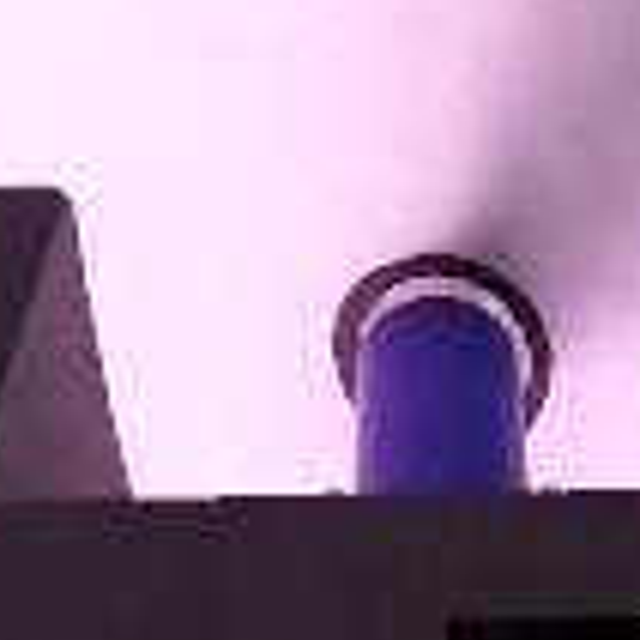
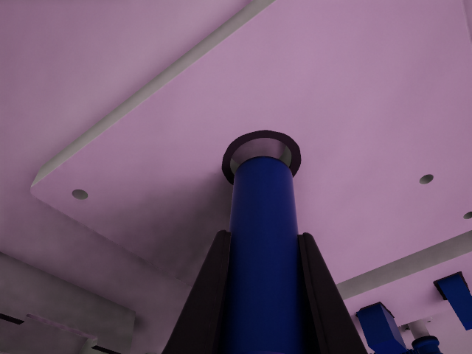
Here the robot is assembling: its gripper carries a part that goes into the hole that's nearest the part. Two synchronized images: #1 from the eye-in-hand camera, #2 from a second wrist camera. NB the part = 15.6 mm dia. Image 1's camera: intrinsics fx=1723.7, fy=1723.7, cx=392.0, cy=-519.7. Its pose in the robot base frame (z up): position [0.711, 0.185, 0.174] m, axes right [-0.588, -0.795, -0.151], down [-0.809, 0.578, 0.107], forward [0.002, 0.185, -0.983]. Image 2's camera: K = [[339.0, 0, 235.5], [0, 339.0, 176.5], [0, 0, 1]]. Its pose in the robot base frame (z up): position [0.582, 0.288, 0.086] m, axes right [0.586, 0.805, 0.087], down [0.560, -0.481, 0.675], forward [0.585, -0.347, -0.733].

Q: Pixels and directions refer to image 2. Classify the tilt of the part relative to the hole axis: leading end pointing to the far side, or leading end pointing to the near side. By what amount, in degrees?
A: far side, 5 deg
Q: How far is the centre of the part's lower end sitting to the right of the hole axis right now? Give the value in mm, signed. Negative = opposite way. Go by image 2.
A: -0.3
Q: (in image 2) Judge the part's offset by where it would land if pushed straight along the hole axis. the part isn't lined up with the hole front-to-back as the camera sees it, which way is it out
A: back, away from the camera
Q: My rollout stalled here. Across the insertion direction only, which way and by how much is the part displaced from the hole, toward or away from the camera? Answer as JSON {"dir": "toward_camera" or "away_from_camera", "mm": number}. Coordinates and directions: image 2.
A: {"dir": "away_from_camera", "mm": 1.9}
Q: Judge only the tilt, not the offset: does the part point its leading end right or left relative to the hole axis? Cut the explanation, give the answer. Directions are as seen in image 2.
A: right
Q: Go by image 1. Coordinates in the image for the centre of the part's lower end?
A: [437, 365]
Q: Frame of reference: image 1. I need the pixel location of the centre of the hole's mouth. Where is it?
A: [443, 358]
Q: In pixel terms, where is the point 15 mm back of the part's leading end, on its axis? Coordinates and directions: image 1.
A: [440, 479]
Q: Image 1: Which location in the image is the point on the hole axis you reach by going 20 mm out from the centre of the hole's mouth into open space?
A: [415, 497]
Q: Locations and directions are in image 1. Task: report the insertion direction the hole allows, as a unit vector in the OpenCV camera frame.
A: [0.15, -0.11, 0.98]
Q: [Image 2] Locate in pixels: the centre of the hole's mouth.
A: [261, 163]
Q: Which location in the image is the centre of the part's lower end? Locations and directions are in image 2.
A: [263, 178]
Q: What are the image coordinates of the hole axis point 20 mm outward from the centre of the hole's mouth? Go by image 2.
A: [273, 219]
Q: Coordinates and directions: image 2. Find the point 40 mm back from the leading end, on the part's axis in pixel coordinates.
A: [263, 321]
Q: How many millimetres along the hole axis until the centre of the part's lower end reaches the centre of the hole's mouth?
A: 4.1 mm
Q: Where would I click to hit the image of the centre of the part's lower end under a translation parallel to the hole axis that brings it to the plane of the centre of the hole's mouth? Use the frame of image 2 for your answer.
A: [261, 168]
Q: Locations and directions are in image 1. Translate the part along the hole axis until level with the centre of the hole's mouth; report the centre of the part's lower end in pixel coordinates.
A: [442, 340]
